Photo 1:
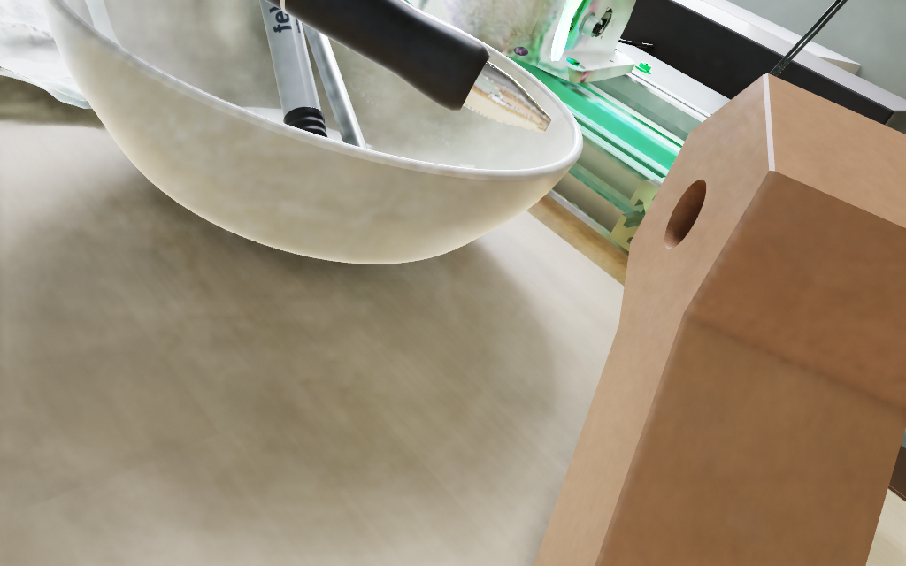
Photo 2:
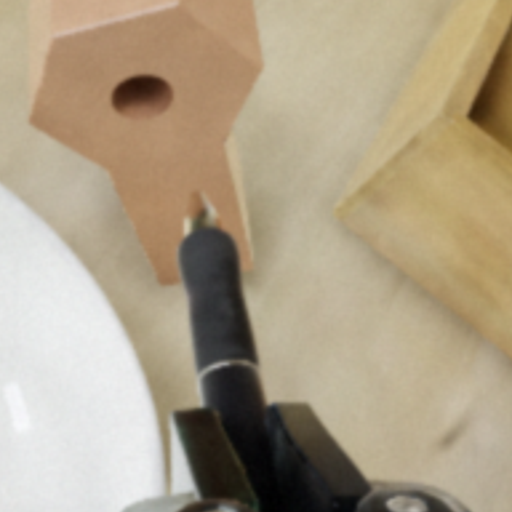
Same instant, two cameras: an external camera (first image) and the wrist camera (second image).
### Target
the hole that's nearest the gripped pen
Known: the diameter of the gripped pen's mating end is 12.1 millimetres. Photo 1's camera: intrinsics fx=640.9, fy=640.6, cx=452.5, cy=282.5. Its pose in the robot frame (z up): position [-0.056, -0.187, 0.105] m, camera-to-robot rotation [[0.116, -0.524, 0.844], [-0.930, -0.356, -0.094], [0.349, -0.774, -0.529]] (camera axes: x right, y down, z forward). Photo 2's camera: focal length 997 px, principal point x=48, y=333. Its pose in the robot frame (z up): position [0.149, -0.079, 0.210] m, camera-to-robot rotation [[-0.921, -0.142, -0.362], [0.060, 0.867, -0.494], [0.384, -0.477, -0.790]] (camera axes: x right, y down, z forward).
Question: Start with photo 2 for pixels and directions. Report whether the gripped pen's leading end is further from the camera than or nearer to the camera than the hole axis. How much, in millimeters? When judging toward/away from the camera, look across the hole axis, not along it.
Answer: 2.1 mm nearer

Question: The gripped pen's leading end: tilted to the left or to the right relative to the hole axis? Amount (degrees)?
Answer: 2 deg left

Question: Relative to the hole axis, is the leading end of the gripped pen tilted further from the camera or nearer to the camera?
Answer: further

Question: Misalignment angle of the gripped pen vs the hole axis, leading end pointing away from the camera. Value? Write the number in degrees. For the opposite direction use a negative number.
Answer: +7
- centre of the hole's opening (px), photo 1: x=684, y=214
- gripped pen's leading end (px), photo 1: x=547, y=126
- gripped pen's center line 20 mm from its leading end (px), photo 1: x=443, y=64
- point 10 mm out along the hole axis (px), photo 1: x=635, y=193
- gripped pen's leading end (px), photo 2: x=197, y=194
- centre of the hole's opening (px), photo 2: x=142, y=97
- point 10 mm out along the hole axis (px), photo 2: x=144, y=131
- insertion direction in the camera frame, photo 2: [-0.01, -0.86, 0.51]
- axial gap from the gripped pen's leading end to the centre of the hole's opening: 30.6 mm
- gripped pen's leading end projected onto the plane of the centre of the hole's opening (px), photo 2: x=185, y=85
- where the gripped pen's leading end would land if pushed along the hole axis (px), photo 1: x=712, y=197
